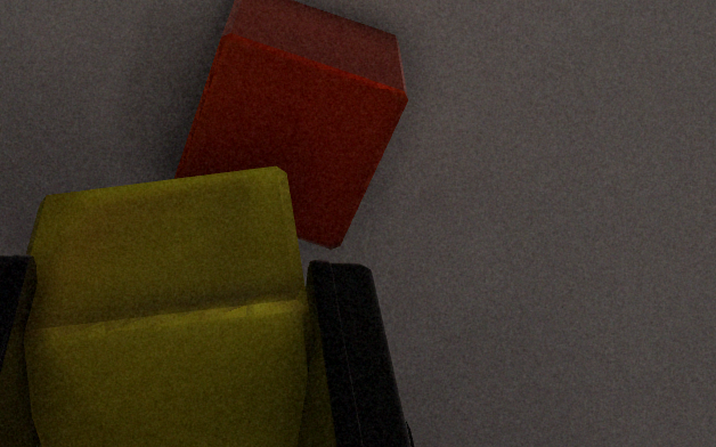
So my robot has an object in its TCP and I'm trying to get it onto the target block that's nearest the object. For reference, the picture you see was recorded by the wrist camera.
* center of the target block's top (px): (283, 149)
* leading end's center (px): (180, 277)
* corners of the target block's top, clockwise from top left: (221, 30), (412, 94), (339, 255), (166, 198)
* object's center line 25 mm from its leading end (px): (177, 413)
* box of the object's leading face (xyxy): [38, 161, 306, 377]
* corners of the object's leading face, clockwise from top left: (38, 193), (286, 161), (306, 353), (89, 377)
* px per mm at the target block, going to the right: 6.5
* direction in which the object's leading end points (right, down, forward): [0.01, -0.55, 0.83]
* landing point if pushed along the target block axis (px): (210, 170)

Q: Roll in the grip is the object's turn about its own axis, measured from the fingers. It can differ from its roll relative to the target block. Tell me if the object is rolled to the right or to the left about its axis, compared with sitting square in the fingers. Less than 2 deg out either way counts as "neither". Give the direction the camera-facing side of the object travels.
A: left

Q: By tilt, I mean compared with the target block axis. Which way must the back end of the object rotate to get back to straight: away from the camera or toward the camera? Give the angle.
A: Toward the camera, 1.9°

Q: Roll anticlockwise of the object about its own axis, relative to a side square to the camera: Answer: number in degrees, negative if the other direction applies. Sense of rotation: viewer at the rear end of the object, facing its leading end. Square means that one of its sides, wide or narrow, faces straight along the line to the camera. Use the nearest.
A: 9.7

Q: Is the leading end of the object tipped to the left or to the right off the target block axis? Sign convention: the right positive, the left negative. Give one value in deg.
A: -8.2

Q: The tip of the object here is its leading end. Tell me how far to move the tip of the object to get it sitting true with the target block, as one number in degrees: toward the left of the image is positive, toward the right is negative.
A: -8.2°

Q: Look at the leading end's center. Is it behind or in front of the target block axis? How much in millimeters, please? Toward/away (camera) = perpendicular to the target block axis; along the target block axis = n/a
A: behind, 6 mm

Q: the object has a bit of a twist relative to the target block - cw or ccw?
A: ccw

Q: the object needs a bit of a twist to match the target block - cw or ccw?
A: cw
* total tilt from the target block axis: 8.5 deg
